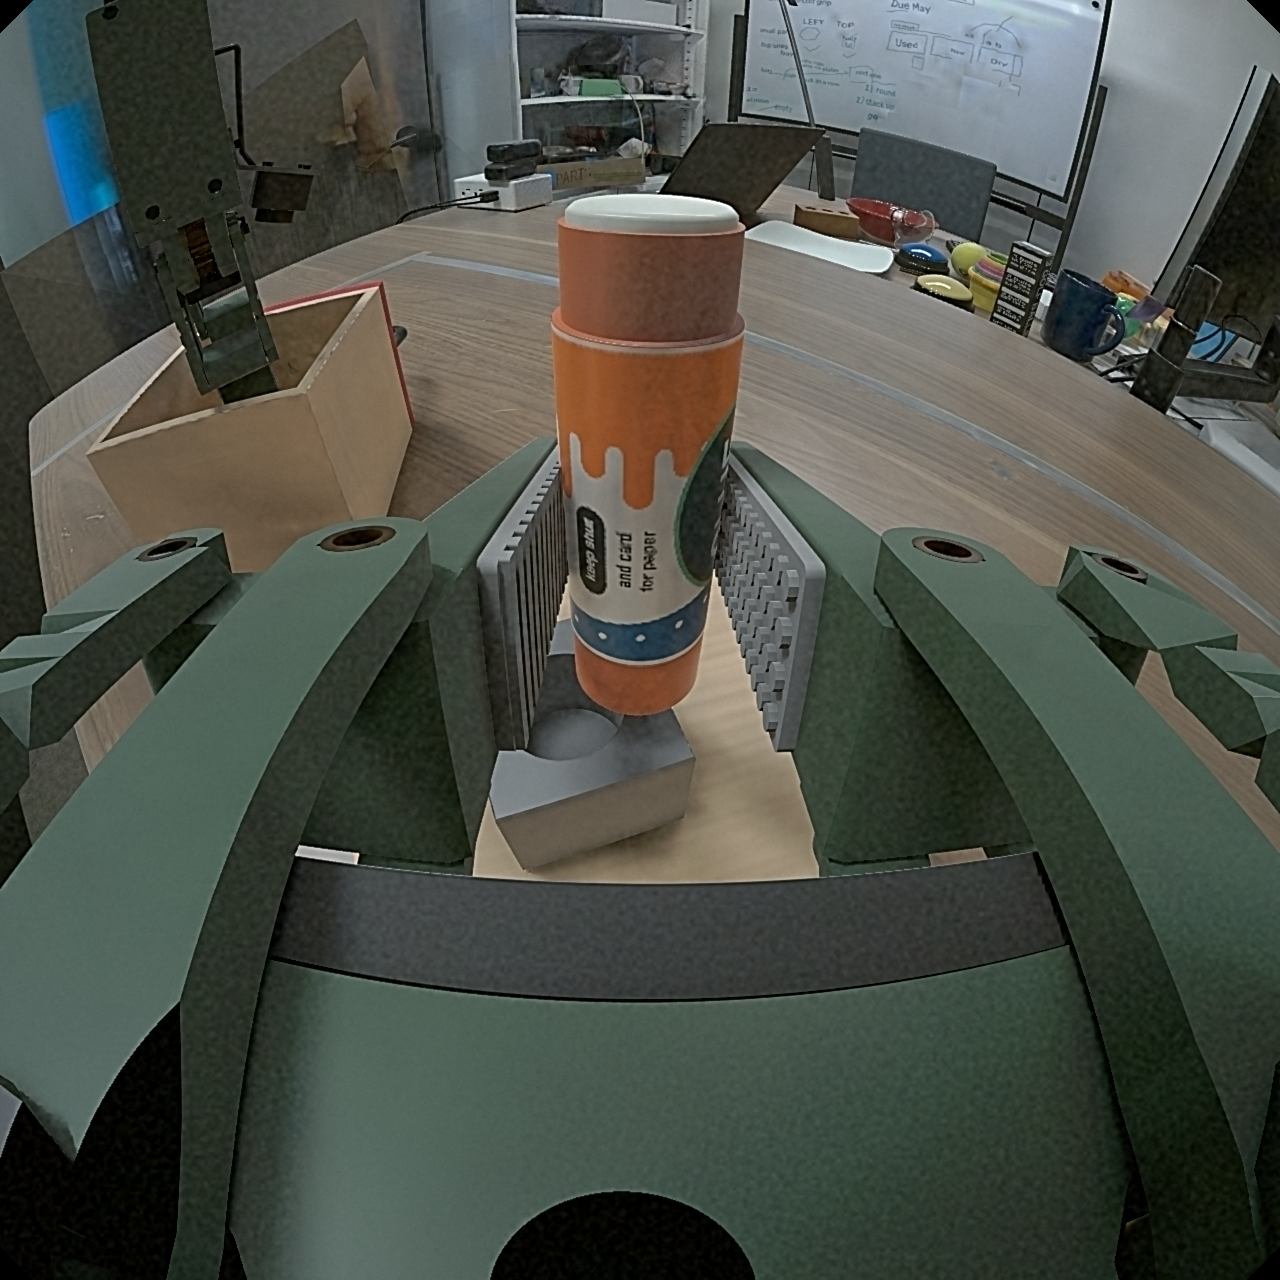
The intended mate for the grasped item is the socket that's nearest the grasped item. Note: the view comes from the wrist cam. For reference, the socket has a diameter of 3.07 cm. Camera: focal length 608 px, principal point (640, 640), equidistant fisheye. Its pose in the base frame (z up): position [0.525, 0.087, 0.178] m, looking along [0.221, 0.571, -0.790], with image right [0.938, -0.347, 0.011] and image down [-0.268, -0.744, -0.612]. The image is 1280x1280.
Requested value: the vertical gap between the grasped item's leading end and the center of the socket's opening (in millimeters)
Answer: 14.2 mm

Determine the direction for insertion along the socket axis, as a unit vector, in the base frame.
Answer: [0.00, 0.00, -1.00]

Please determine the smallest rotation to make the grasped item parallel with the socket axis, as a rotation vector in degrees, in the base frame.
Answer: [3, -2, 0]

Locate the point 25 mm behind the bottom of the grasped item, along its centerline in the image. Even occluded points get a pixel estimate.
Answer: (639, 584)

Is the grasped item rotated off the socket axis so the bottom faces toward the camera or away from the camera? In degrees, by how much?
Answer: toward, 4°

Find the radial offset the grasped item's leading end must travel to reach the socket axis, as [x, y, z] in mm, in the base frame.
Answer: [-17.4, 4.9, 0.0]

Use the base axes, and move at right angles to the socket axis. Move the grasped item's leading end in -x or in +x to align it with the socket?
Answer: -x

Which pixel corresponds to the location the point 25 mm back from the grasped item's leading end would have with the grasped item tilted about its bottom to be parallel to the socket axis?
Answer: (637, 590)

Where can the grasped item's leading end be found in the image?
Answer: (637, 666)

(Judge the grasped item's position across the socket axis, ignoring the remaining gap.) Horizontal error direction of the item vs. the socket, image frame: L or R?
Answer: R

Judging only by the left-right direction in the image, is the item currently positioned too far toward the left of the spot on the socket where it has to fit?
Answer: No

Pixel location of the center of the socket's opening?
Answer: (562, 704)

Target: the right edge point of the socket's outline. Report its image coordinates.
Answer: (625, 699)

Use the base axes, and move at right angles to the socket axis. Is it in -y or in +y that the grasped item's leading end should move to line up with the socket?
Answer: +y

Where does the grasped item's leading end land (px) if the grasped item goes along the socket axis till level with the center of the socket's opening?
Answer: (636, 699)
